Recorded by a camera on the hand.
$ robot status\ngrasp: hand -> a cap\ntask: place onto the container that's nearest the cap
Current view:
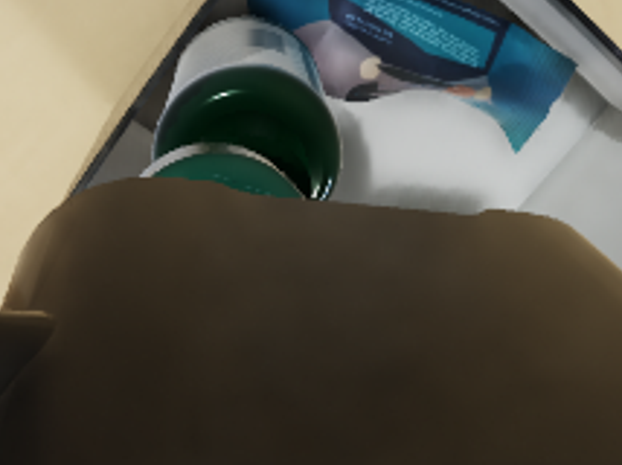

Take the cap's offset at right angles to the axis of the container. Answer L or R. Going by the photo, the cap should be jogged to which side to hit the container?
R
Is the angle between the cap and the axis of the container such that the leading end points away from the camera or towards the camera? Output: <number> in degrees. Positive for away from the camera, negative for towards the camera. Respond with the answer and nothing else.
12
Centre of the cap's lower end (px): [210, 234]
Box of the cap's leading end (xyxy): [117, 141, 302, 321]
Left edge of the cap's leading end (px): [117, 233]
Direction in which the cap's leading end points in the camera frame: [-0.13, -0.29, 0.95]
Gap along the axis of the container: 20.2 mm
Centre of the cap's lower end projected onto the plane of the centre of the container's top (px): [214, 197]
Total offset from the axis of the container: 7.8 mm
